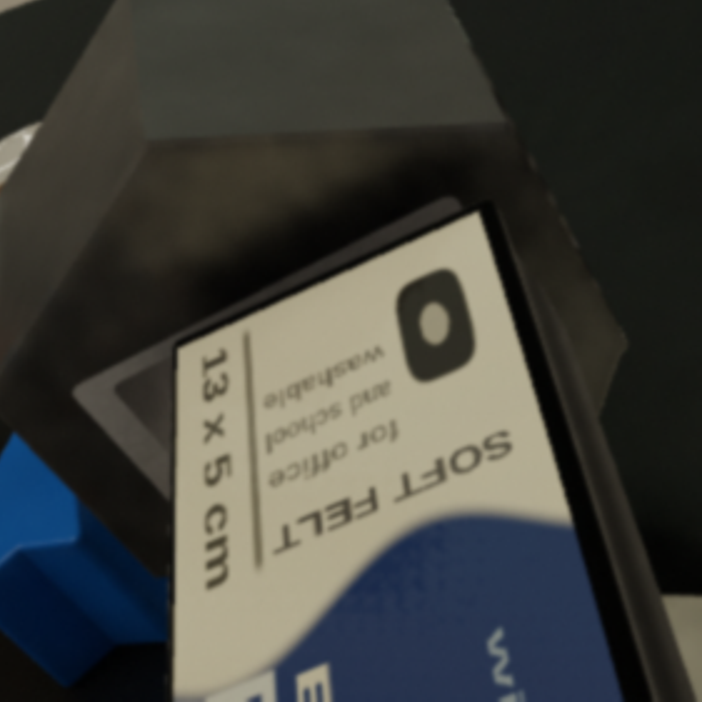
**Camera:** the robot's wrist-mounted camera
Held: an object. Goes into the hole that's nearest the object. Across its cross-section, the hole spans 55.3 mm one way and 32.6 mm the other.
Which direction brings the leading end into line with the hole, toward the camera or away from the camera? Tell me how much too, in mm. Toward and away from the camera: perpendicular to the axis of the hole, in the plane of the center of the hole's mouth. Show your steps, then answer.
Leading end at (370, 334), hole at (316, 372)
Gap along the axis ≈ 8.6 mm
Pushed straight in, it lands at (359, 297)
Its miss has a component of 61.3 px toward the camera
Scale that way ≈ 4.84 px/mm
Offset = 61.3 / 4.84 = 12.7 mm
Answer: 12.7 mm away
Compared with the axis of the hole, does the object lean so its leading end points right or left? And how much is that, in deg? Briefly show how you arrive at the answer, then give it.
Leading end at (370, 334)
50 mm back along its center line: (417, 609)
If it were straight, that would be at (451, 614)
The difference has a component of 31.5 px left
At about 8.49 px/mm, that's 31.5 / 8.49 = 3.7 mm
Its back end leans asin(3.7 / 50) = 4° that way, so its leading end points right
Answer: 4° right
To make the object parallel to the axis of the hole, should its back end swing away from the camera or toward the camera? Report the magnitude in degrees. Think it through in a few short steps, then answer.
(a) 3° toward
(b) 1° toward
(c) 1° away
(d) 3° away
If it were straight, the object would be seen about 43° from end-on
It's seen about 40° from end-on
Its back end leans 43 - 40 = 3° toward the camera, so its leading end points away from the camera
Answer: d
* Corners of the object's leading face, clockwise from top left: (168, 338), (491, 191), (567, 330), (261, 462)
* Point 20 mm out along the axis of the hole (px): (338, 466)
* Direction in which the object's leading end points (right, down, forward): [-0.08, -0.51, 0.86]
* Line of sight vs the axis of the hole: 44°
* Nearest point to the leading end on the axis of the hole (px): (325, 410)
